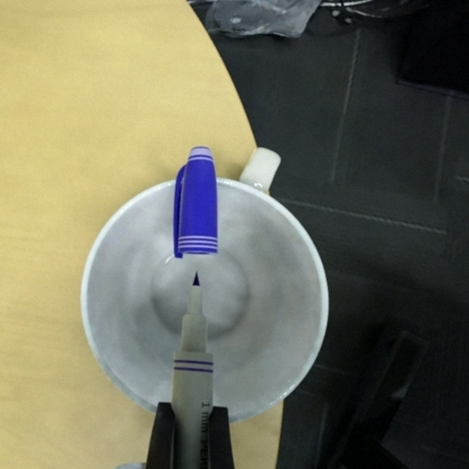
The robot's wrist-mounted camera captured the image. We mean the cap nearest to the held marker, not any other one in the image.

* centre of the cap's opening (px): (197, 253)
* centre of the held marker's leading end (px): (196, 269)
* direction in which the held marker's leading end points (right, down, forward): [0.07, -0.92, 0.38]
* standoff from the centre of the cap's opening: 8 mm
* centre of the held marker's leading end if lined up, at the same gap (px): (197, 270)
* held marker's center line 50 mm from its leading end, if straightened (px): (193, 388)
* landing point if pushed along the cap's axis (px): (197, 251)

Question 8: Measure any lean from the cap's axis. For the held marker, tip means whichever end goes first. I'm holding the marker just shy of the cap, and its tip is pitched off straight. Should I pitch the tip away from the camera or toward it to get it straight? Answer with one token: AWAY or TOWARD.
TOWARD

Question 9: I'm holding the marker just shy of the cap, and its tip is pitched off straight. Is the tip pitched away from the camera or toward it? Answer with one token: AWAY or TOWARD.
AWAY

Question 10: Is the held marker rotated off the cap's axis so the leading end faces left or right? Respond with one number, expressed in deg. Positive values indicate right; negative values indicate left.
0

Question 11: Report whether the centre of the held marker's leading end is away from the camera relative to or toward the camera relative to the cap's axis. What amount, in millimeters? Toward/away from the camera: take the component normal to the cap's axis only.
Unclear from this view: probably between 15 mm toward and 8 mm away. A closer look or another angle would help.
